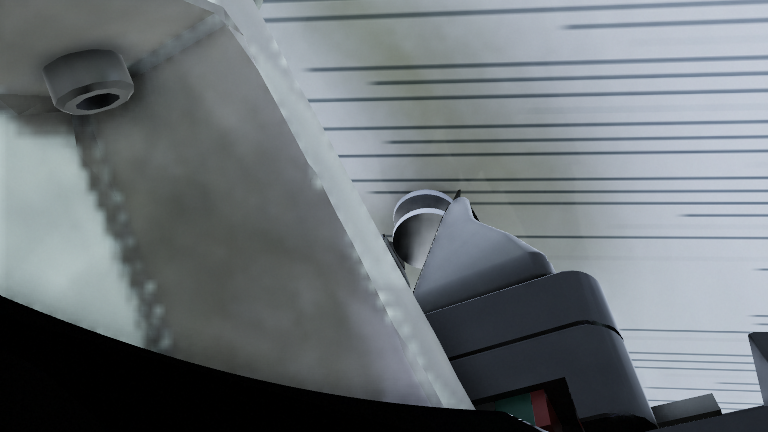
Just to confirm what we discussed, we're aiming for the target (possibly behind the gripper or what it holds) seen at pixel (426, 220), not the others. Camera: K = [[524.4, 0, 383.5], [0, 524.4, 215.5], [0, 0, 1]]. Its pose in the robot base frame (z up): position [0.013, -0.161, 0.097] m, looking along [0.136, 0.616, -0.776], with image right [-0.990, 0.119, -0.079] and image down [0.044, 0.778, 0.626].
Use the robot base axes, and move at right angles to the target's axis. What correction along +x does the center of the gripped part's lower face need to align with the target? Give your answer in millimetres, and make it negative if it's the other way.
+0.8

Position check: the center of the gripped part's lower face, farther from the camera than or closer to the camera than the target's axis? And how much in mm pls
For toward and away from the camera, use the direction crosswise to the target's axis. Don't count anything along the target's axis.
2.4 mm closer

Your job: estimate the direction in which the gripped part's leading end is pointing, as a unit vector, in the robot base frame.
[0.02, 0.09, -1.00]

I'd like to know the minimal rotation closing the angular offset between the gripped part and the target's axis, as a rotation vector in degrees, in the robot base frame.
[-5, 1, 0]

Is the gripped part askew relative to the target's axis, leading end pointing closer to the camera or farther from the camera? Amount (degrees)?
5° farther

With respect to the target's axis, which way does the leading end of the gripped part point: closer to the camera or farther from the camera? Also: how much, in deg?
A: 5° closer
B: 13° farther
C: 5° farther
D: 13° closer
C
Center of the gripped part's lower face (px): [428, 235]
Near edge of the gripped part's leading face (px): [428, 206]
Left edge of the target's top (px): [393, 219]
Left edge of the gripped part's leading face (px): [393, 234]
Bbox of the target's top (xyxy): [393, 193, 459, 245]
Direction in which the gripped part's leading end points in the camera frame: [0.07, -0.56, 0.83]
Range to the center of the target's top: 15.8 cm
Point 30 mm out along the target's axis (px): [424, 294]

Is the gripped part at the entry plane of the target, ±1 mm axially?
No
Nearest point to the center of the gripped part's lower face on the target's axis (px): [425, 241]
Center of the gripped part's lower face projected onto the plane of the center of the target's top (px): [428, 214]
